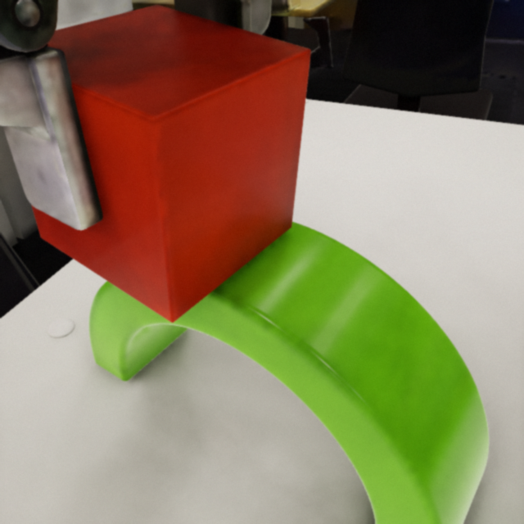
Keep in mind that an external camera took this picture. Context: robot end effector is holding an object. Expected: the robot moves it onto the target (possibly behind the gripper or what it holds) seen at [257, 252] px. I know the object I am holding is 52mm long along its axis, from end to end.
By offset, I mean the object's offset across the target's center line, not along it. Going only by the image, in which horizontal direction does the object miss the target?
Leftward
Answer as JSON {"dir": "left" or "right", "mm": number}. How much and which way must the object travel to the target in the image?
{"dir": "right", "mm": 23.8}
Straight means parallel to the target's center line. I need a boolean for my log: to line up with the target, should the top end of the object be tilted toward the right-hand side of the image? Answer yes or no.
no
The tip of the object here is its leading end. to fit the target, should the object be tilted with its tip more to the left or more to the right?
right
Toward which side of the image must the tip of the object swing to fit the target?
Right
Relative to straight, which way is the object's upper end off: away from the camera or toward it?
Its upper end is off toward the camera.
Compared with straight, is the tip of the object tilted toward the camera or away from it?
The tip is tilted 4° away from the camera.
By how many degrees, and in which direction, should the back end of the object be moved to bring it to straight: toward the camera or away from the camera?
4°, away from the camera
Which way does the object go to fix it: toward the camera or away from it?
Toward the camera, 8.3 mm.
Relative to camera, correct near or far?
Near
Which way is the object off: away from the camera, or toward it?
away
